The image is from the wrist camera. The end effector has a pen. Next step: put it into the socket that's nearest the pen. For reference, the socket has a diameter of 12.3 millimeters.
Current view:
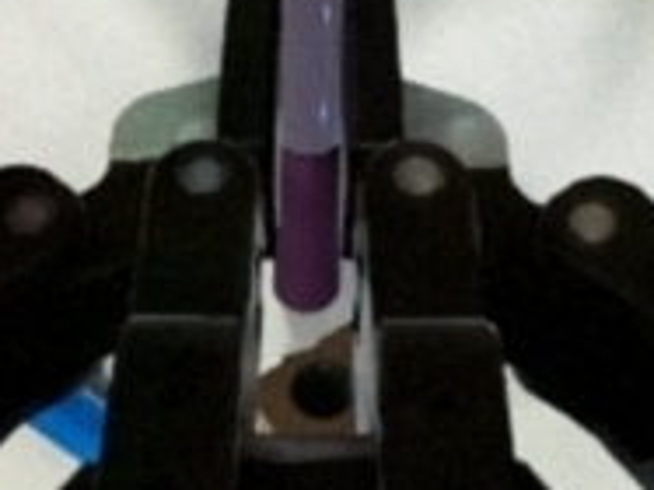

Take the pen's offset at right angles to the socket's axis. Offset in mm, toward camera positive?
2.5 mm
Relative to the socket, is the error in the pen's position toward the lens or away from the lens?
Toward the lens
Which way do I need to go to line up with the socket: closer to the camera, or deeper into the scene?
Deeper into the scene.
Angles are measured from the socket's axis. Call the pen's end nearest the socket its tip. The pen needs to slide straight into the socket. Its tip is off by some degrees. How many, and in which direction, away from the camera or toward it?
8.0 degrees, toward the camera.
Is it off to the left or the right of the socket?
left
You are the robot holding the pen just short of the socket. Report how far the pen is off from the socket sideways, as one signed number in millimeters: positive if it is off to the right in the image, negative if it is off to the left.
-1.1 mm
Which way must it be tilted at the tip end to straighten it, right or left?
right
